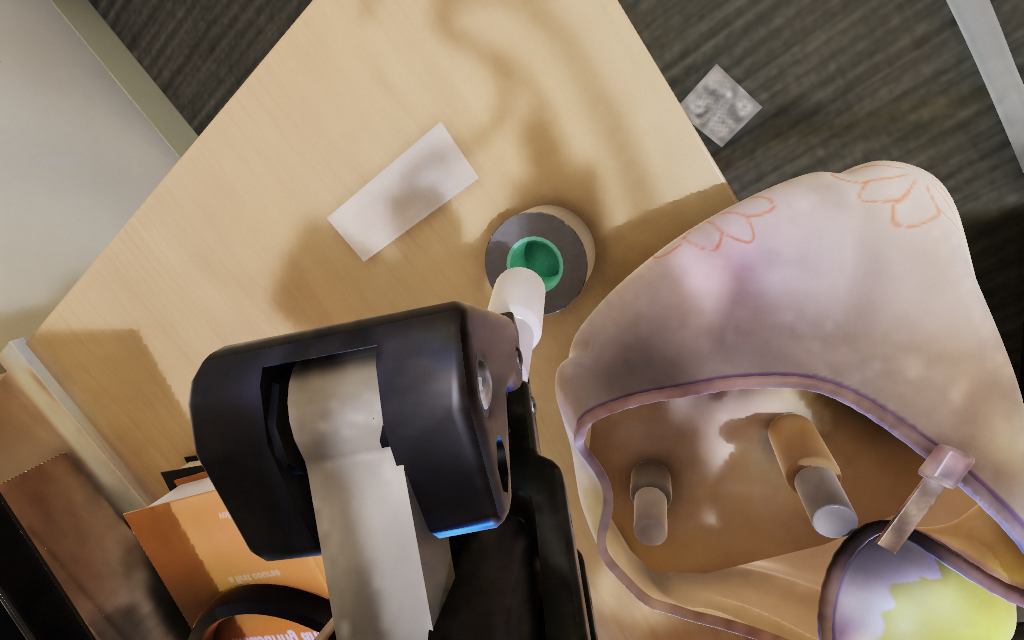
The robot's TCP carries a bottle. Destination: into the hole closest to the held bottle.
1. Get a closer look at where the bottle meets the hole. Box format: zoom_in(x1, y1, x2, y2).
zoom_in(480, 150, 640, 310)
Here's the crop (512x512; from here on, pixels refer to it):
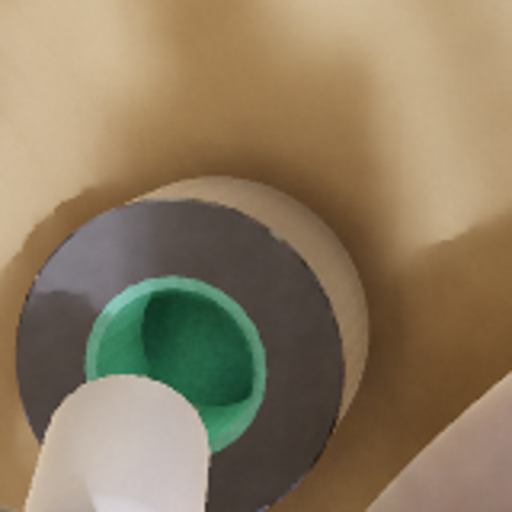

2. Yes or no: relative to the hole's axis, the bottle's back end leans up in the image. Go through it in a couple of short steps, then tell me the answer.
Leading end at (128, 445)
10 mm back along its center line: (120, 484)
If it were straight, that would be at (106, 467)
The difference has a component of 17.3 px down in the image
At about 8.26 px/mm, that's 17.3 / 8.26 = 2.1 mm
Its back end leans asin(2.1 / 10) = 12° that way, so its leading end points up in the image
=> no

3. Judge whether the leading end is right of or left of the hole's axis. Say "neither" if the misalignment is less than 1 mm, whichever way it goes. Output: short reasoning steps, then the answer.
Leading end at (128, 445), hole at (174, 369)
Gap along the axis ≈ 60.1 mm
Pushed straight in, it lands at (226, 348)
Its miss has a component of 51.6 px right
Scale that way ≈ 6.2 px/mm
Offset = 51.6 / 6.2 = 8.3 mm
=> right

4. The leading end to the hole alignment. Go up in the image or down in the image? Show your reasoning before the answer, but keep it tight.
Leading end at (128, 445), hole at (174, 369)
Gap along the axis ≈ 60.1 mm
Pushed straight in, it lands at (226, 348)
Its miss has a component of 24.1 px up in the image
Scale that way ≈ 6.23 px/mm
Offset = 24.1 / 6.23 = 3.9 mm
=> down

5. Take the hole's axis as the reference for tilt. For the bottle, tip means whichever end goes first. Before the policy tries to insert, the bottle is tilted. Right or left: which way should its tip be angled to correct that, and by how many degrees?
Right, 10 degrees

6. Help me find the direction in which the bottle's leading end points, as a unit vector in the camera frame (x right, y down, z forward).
[0.10, -0.51, 0.85]
